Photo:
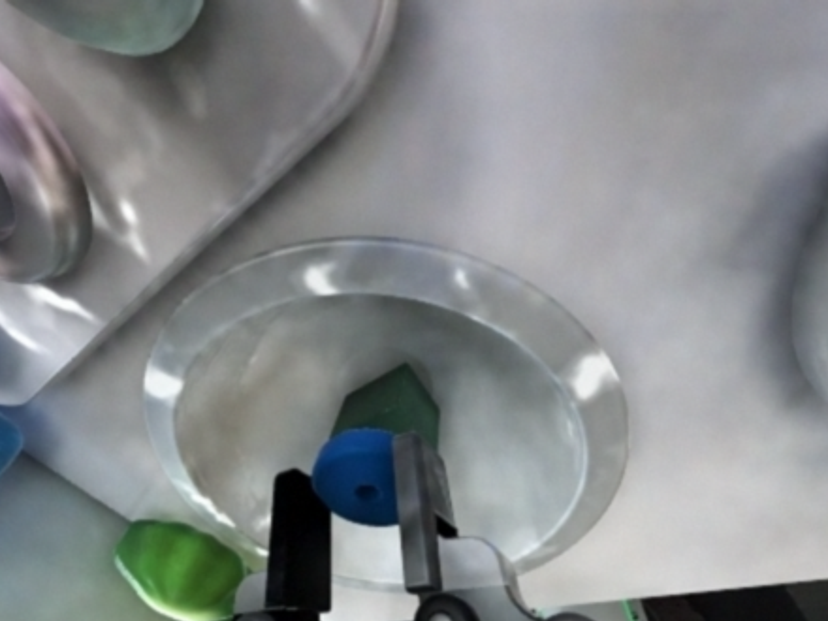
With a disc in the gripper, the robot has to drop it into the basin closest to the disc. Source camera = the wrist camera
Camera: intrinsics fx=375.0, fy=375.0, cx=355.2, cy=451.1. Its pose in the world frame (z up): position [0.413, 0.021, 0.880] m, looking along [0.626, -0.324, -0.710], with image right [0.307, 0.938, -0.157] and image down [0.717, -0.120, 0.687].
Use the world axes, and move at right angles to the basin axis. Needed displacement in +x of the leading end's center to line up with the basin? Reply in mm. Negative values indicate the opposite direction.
+18.9

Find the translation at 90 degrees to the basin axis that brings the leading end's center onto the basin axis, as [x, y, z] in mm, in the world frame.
[18.9, -9.6, 0.0]

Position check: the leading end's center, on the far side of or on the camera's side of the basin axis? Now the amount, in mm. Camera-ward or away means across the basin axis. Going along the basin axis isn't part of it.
camera's side, 21.2 mm

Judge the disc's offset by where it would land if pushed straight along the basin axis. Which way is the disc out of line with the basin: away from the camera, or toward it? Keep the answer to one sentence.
It is out of line toward the camera.

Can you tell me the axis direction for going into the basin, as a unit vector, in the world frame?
[0.00, 0.00, -1.00]

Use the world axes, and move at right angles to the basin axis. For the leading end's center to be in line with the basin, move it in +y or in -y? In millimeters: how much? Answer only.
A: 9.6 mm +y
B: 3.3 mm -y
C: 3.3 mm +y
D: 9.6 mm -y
D

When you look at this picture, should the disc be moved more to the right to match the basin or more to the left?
left

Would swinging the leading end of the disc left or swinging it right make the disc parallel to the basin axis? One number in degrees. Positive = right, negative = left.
-1

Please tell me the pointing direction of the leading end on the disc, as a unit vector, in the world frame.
[-0.01, 0.02, -1.00]
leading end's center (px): (373, 469)
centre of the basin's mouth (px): (366, 488)
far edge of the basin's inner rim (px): (350, 578)
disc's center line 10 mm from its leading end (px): (368, 494)
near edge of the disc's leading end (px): (381, 427)
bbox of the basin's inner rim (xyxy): [176, 294, 583, 583]
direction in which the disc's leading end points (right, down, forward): [0.18, -0.69, 0.70]
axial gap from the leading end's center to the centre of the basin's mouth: 9.5 mm
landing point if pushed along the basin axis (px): (376, 448)
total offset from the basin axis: 21.2 mm
